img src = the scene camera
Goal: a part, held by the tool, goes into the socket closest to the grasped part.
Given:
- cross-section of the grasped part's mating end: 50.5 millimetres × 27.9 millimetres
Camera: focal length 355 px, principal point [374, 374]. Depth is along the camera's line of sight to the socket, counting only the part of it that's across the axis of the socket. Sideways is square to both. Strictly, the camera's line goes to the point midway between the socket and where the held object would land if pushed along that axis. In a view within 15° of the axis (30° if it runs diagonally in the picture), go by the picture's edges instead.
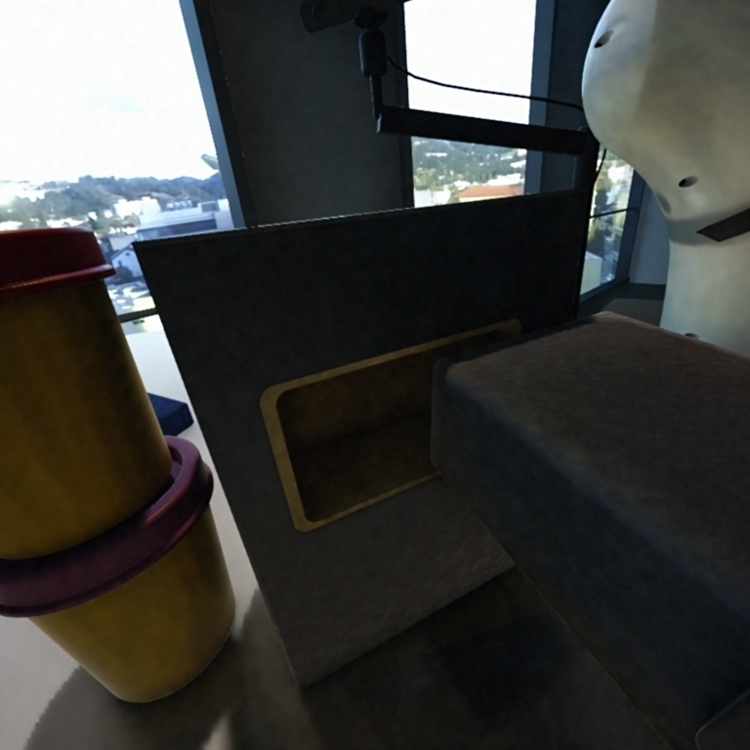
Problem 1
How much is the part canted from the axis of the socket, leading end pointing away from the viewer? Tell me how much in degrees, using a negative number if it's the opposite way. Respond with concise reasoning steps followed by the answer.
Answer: If it were straight, the part would be seen about 52° from end-on
It's seen about 55° from end-on
Its back end leans 55 - 52 = 3° away from the viewer, so its leading end points toward the viewer
So: -3
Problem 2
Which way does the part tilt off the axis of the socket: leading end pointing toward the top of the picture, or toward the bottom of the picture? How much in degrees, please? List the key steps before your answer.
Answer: Leading end at [517, 383]
30 mm back along its center line: [646, 464]
If it were straight, that would be at [653, 447]
The difference has a component of 17.4 px toward the bottom of the picture
At about 6.04 px/mm, that's 17.4 / 6.04 = 2.9 mm
Its back end leans asin(2.9 / 30) = 6° that way, so its leading end points toward the top of the picture
So: Up, 6 degrees
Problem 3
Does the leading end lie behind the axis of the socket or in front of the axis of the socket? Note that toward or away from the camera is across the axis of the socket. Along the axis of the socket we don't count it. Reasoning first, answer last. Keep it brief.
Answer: Leading end at [517, 383], socket at [413, 422]
Gap along the axis ≈ 2.1 mm
Pushed straight in, it lands at [510, 380]
Its miss has a component of 57.9 px away from the viewer
Scale that way ≈ 3.09 px/mm
Offset = 57.9 / 3.09 = 18.7 mm
So: Behind
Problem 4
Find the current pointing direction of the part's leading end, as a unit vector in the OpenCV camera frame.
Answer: [-0.42, -0.45, 0.79]
